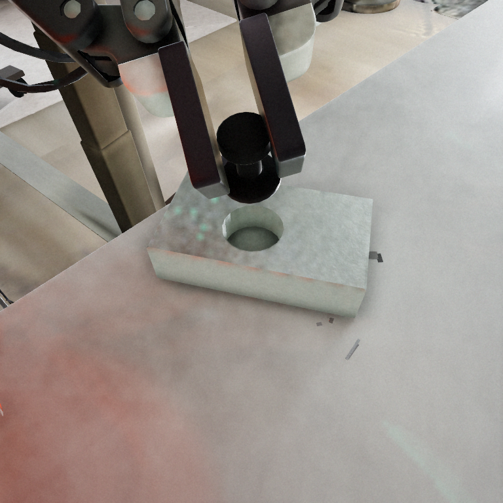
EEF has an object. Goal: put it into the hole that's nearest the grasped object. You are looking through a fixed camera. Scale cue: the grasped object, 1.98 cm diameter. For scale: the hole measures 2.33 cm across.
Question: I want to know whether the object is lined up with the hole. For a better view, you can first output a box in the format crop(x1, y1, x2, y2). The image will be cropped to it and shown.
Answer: crop(80, 60, 340, 320)
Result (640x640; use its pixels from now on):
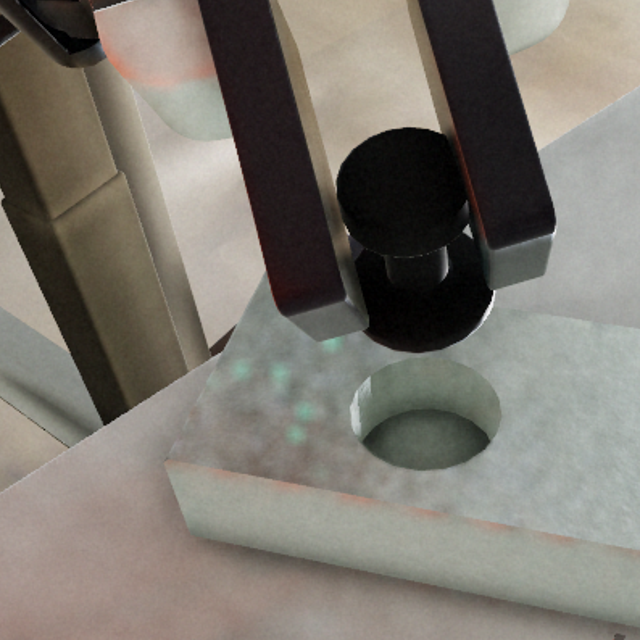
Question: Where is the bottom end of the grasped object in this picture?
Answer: (421, 294)
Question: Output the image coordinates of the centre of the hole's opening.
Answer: (425, 411)
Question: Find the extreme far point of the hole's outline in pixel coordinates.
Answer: (424, 356)
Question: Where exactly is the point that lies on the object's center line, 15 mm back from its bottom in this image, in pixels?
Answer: (410, 217)
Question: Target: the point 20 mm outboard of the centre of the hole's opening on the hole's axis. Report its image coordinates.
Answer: (424, 314)
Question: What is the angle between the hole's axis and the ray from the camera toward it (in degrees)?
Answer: 42°
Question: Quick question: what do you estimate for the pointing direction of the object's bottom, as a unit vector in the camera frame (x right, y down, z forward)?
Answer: [0.09, 0.45, 0.89]
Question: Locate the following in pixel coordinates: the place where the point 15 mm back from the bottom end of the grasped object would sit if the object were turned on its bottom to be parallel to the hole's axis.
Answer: (419, 200)
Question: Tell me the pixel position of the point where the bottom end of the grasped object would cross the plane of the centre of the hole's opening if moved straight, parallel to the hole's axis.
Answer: (423, 413)
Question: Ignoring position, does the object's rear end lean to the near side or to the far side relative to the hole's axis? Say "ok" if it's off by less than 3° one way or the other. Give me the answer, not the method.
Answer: Near side
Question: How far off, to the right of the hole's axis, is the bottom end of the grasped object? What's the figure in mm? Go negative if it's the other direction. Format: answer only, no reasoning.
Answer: -0.3
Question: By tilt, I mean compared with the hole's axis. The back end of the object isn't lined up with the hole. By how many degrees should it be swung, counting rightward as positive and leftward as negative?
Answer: +5°
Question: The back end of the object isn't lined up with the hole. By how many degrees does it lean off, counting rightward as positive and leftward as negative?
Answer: -5°
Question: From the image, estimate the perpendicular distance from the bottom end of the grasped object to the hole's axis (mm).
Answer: 0.5 mm
